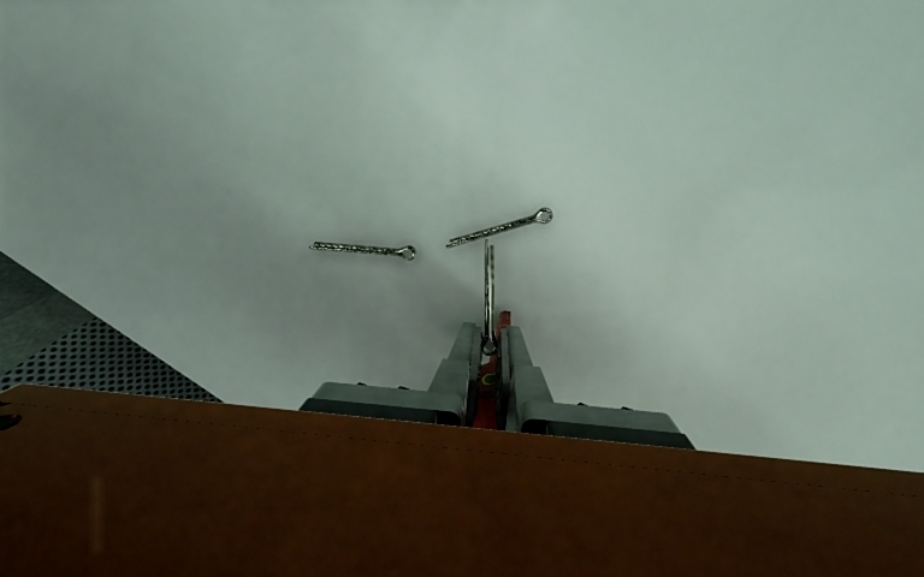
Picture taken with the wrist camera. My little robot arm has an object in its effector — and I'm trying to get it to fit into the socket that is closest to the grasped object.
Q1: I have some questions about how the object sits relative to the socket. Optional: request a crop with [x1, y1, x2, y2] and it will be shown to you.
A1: [410, 270, 550, 410]
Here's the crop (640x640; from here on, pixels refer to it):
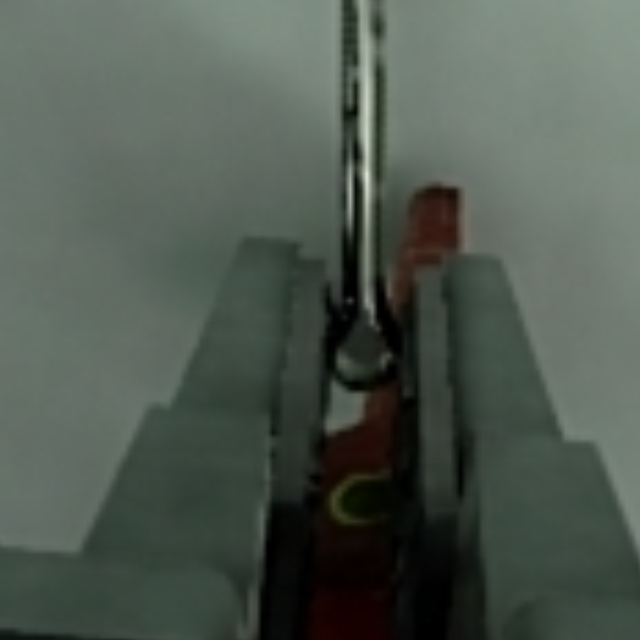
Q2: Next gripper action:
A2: Tilt the object's tail end 9.4° left, pivoting on its leading end. Move the object 1 mm right and 2 mm away from the camera. Then push it straight in.
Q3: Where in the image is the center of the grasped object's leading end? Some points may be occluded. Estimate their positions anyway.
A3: (363, 390)
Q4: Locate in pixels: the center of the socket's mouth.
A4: (401, 494)
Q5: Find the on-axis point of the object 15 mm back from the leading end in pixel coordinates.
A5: (363, 202)
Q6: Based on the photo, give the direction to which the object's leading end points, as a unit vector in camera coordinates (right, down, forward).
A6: [0.02, 0.96, 0.27]
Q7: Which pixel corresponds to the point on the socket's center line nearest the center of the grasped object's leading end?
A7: (380, 375)
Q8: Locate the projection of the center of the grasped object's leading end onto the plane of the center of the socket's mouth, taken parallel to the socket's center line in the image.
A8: (385, 509)
